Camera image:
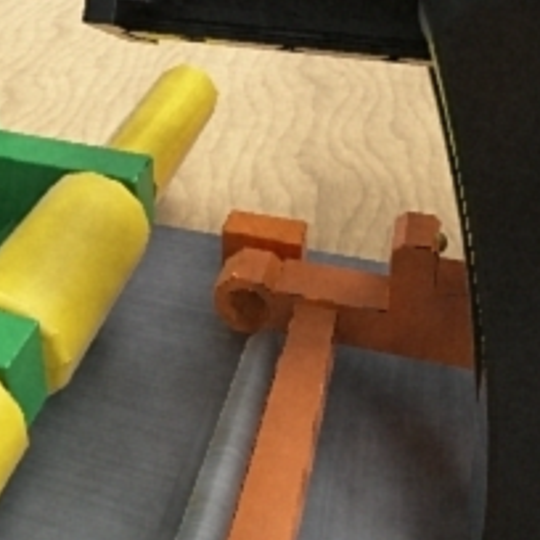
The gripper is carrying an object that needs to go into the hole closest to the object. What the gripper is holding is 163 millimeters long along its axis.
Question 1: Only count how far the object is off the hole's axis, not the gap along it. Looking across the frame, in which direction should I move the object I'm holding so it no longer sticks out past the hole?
To the left.
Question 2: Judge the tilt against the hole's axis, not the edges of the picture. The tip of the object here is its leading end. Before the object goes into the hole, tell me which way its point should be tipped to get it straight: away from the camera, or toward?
Toward
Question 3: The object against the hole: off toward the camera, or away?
away
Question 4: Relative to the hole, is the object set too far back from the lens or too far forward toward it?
Too far back from the lens, 1 mm.
